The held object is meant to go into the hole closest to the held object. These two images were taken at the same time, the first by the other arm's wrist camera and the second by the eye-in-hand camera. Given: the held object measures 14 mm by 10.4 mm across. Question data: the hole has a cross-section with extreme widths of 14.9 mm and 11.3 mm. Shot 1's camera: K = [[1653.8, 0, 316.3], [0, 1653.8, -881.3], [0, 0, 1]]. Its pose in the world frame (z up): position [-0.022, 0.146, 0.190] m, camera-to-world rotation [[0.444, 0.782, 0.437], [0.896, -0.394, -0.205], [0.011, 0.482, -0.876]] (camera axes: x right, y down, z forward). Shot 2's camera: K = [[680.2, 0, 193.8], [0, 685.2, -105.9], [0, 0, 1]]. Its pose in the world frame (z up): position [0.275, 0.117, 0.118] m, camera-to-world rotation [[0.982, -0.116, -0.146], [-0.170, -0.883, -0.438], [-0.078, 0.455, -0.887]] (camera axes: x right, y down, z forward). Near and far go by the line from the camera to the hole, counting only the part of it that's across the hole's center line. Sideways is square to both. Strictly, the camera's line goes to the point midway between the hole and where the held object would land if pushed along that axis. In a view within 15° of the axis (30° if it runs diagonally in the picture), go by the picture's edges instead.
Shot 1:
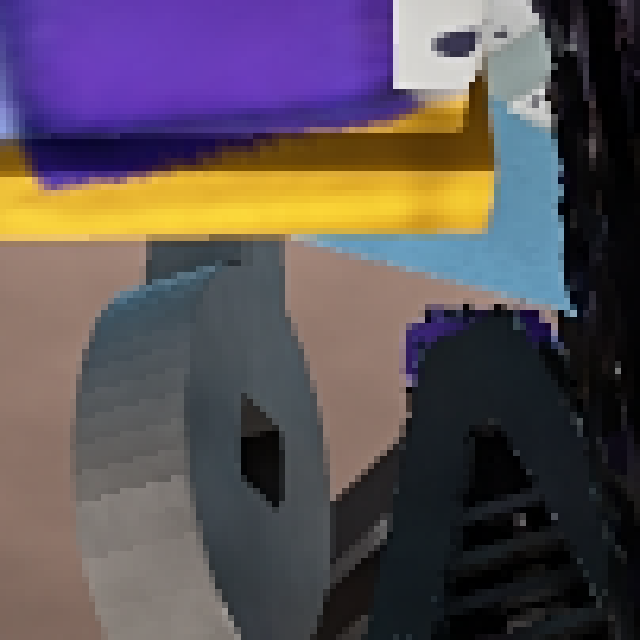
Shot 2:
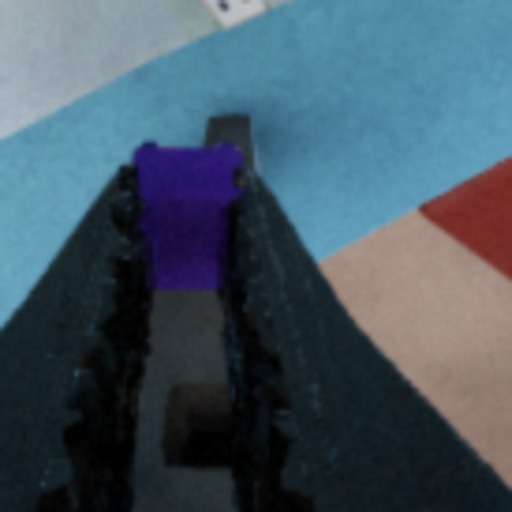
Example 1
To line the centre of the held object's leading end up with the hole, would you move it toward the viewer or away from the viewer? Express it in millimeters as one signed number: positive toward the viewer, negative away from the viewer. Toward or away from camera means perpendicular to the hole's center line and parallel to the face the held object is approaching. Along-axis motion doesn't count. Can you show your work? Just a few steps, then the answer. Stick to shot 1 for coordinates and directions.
Shot 1: leading end at (409, 360), hole at (261, 451)
Shot 2: leading end at (187, 265), hole at (212, 423)
Let g be the gap along the axis, d the offset away from shot 1's camera, and s the offset downward in shot 1
s ≈ -6.5 mm
In shot 1 it looks 25.0 mm out along the axis: 0.9 g + 0.43 d = 25.0
In shot 2 it looks 2.8 mm across the axis (right is positive): 1.0 d + 0.07 s = 2.8
Solving: g = 26.2 mm, d = 3.3 mm
So: 3.3
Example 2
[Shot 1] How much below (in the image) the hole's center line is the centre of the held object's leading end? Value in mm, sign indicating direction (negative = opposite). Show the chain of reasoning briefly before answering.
Leading end at (409, 360), hole at (261, 451)
Gap along the axis ≈ 26.2 mm
Pushed straight in, it lands at (263, 399)
Its miss has a component of 50.9 px toward the top of the picture
Scale that way ≈ 7.89 px/mm
Offset = 50.9 / 7.89 = 6.5 mm
So: -6.5
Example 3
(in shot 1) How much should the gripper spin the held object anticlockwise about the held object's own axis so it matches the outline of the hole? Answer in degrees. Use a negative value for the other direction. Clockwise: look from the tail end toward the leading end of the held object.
-3
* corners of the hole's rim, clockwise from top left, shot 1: (240, 389), (283, 430), (282, 515), (238, 474)
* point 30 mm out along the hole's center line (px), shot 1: (434, 407)
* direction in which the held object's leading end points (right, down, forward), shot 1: [-0.95, 0.16, 0.26]
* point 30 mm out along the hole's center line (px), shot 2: (176, 298)
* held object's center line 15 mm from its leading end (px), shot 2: (187, 209)
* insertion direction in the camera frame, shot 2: [0.17, 0.88, 0.44]
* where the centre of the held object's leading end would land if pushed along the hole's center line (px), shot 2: (215, 371)
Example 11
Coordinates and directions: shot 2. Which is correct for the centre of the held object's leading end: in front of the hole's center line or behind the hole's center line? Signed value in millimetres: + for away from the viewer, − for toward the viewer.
6.7
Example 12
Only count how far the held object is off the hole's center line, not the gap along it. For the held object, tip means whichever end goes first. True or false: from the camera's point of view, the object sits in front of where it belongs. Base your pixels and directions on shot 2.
False
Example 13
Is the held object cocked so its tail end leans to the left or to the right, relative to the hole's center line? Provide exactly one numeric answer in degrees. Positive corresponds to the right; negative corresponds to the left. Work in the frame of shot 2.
7
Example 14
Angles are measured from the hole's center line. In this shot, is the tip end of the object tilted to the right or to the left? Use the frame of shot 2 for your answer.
It's tilted to the left.
